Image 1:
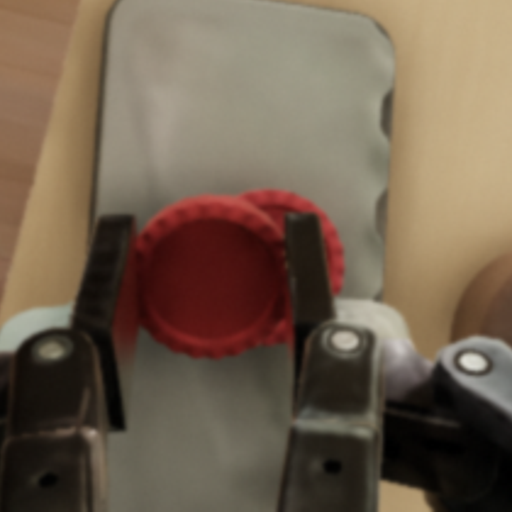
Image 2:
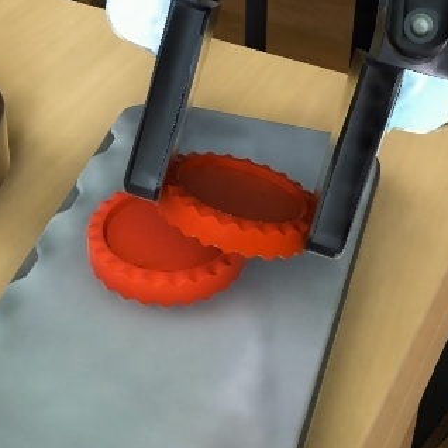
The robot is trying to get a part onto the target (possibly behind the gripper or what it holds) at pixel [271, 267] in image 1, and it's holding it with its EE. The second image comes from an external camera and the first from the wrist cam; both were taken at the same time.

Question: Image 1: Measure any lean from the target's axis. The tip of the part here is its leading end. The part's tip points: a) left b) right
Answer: b
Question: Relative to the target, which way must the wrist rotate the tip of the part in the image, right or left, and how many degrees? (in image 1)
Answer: Left, 11 degrees
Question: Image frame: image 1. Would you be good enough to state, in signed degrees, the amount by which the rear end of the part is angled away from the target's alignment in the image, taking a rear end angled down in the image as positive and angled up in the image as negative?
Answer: +15°
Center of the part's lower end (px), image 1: (211, 271)
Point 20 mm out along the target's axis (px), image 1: (294, 279)
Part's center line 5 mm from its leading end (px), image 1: (211, 280)
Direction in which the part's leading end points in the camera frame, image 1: [-0.08, -0.23, 0.97]
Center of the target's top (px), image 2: (168, 226)
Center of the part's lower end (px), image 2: (233, 217)
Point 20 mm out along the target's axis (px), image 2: (168, 144)
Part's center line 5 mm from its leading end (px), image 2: (240, 194)
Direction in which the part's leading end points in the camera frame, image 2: [-0.27, 0.90, 0.35]
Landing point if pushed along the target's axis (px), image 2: (232, 238)
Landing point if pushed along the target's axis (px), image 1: (207, 268)
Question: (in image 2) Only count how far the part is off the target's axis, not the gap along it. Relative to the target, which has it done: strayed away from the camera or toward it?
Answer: toward
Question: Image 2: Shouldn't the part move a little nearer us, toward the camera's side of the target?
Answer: No
